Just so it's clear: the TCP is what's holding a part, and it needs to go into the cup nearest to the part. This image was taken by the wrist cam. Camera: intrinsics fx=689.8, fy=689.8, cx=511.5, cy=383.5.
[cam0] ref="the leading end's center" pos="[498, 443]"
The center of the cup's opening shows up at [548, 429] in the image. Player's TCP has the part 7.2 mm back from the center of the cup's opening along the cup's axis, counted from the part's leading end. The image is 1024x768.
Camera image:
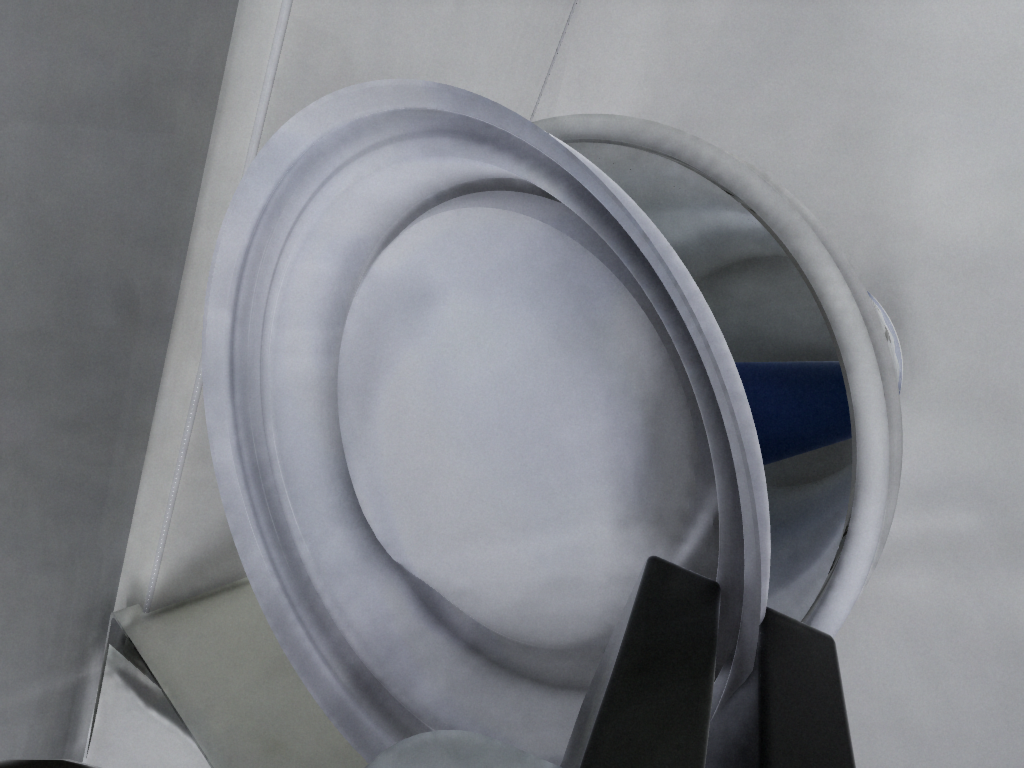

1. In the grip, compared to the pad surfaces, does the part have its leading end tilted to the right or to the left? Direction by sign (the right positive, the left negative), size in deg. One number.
+21

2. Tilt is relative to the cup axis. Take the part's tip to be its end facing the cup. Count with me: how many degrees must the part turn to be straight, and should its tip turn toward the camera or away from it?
5 degrees, away from the camera.

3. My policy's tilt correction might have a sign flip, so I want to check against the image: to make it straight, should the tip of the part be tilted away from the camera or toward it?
The tip should be tilted away from the camera.

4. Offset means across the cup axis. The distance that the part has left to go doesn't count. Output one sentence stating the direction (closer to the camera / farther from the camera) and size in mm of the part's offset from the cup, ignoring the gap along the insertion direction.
The part is 4.1 mm farther from the camera.

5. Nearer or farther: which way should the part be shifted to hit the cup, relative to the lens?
Nearer

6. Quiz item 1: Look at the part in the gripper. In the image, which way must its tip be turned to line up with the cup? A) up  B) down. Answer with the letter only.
B

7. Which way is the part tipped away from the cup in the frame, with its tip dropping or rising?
rising
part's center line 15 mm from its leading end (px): [420, 473]
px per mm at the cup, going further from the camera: 5.5
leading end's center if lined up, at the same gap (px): [519, 437]
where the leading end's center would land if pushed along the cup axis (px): [527, 436]
